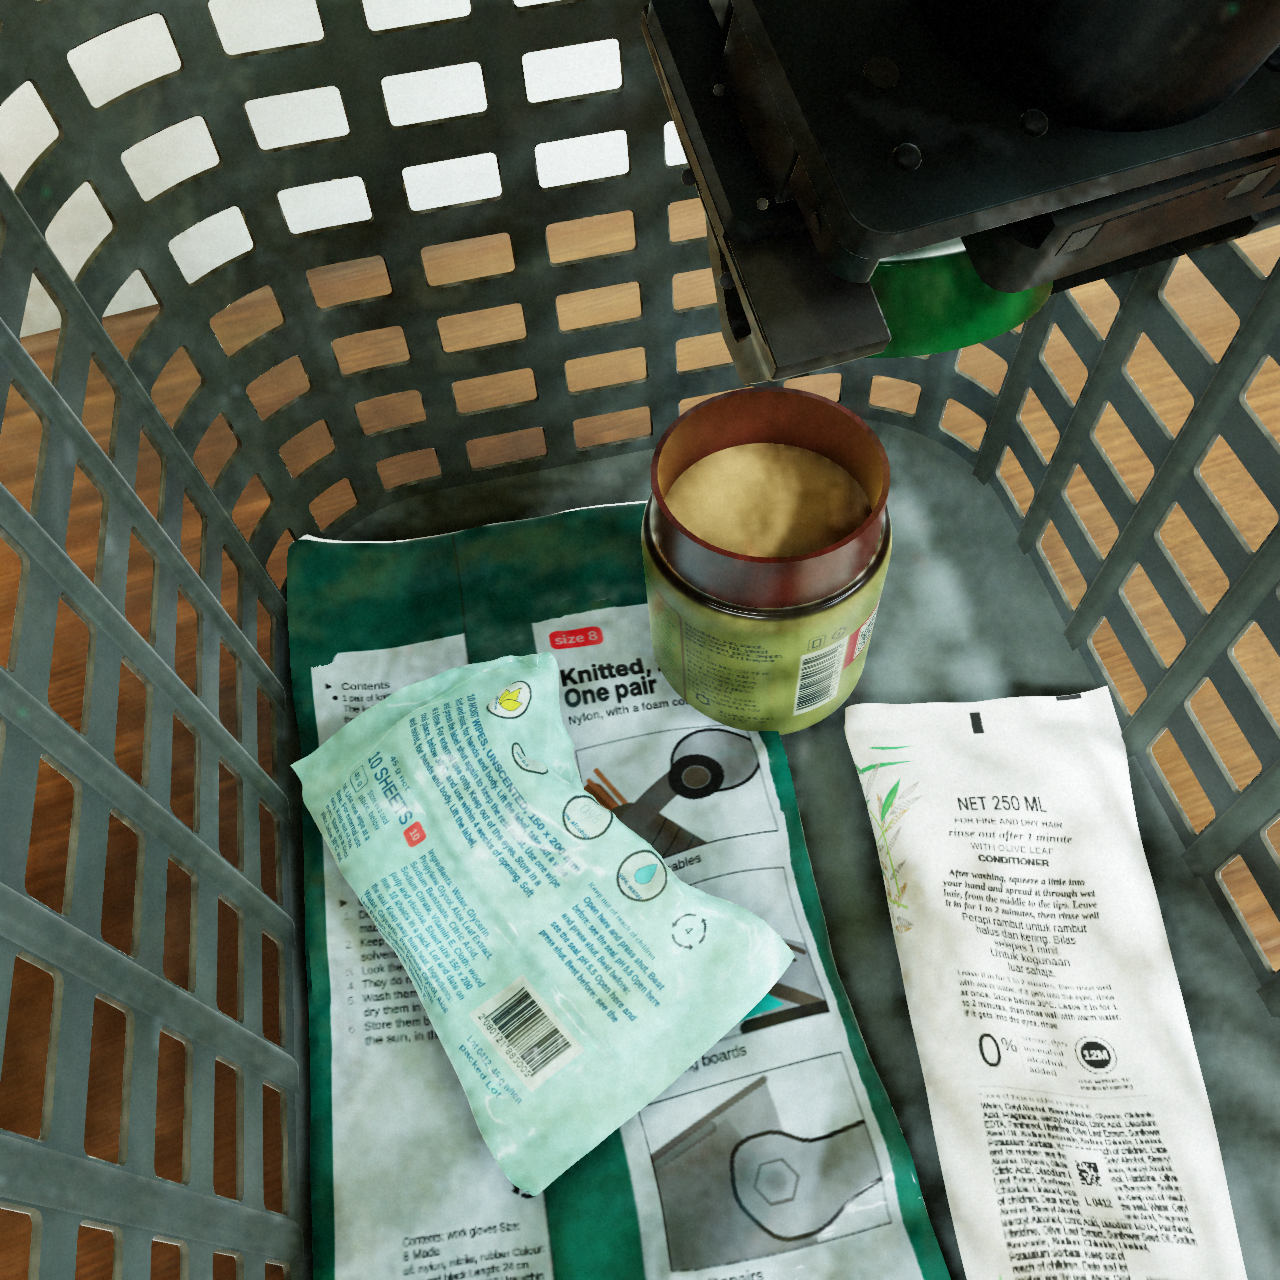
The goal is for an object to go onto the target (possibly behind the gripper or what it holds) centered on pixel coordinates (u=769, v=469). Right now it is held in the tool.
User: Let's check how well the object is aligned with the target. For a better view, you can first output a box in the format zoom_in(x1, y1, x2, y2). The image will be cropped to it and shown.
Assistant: zoom_in(610, 10, 1280, 680)
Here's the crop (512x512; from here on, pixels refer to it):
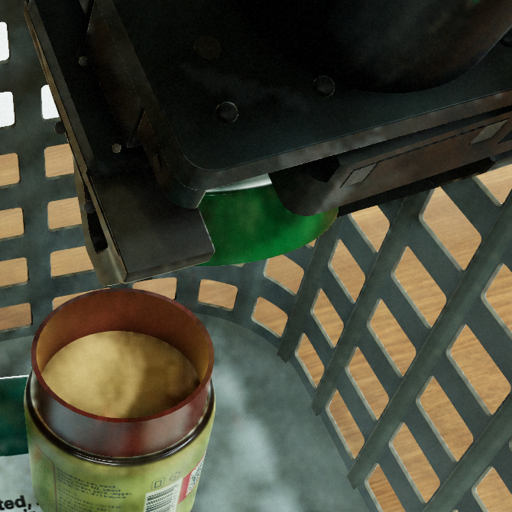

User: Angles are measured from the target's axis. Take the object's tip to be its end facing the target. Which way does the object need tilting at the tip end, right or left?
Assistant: Left

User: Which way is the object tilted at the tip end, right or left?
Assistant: Right

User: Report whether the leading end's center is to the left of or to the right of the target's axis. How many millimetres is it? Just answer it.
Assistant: 23.9 mm right

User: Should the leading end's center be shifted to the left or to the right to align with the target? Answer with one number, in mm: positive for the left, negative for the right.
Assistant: 23.9

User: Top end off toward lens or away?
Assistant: away

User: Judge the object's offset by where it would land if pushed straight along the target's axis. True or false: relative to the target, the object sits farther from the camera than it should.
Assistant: True

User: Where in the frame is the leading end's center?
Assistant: (217, 210)

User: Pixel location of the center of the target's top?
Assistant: (121, 351)

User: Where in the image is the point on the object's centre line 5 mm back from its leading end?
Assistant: (217, 193)

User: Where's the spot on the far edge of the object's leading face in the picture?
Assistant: (222, 163)

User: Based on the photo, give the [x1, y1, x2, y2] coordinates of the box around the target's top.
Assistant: [31, 288, 214, 422]

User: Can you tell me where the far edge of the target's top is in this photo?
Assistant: (131, 287)

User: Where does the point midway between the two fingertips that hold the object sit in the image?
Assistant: (203, 233)

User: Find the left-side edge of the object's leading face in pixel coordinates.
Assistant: (103, 216)

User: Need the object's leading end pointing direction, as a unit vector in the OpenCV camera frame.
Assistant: [0.14, 0.74, 0.66]

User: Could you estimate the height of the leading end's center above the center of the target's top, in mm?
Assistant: 43.3

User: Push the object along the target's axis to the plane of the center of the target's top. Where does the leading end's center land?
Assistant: (199, 318)

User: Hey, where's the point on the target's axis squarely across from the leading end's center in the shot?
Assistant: (128, 245)
